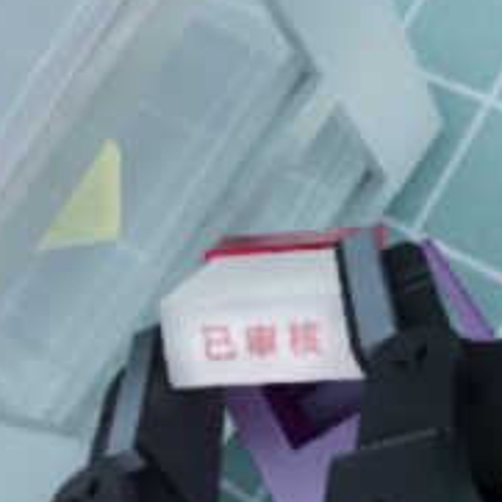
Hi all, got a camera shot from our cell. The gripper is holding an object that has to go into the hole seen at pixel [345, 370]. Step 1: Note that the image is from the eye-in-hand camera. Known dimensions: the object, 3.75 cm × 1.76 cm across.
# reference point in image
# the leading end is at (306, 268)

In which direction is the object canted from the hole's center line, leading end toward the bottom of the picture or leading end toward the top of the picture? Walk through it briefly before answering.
Leading end at (306, 268)
50 mm back along its center line: (274, 320)
If it were straight, that would be at (217, 188)
The difference has a component of 125.5 px toward the bottom of the picture
At about 5.3 px/mm, that's 125.5 / 5.3 = 23.7 mm
Its back end leans asin(23.7 / 50) = 28° that way, so its leading end points toward the top of the picture
Answer: Up

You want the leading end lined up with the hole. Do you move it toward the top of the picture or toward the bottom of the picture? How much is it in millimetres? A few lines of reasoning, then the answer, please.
Leading end at (306, 268), hole at (345, 370)
Gap along the axis ≈ 8.4 mm
Pushed straight in, it lands at (317, 278)
Its miss has a component of 94.5 px toward the top of the picture
Scale that way ≈ 4.13 px/mm
Offset = 94.5 / 4.13 = 22.9 mm
Answer: Down, 22.9 mm

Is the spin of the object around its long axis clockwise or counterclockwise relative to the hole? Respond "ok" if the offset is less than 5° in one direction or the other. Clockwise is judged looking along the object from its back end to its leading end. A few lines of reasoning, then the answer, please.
Across its leading end, its midline runs from (227, 274) to (388, 262)
Matched to the hole, that would run from (241, 312) to (373, 222)
So it's rolled about 30° clockwise
Answer: Clockwise

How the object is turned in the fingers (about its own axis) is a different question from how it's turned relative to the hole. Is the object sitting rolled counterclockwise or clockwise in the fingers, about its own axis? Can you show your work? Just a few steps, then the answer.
Across its leading end, its midline runs from (227, 274) to (388, 262)
Square in the fingers, that would run from (235, 301) to (380, 234)
So it's rolled about 20° clockwise
Answer: Clockwise

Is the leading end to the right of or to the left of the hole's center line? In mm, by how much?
Left, 6.5 mm

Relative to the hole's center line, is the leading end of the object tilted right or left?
Left

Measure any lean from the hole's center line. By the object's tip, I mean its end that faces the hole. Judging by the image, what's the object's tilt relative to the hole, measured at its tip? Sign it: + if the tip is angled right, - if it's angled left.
-10°
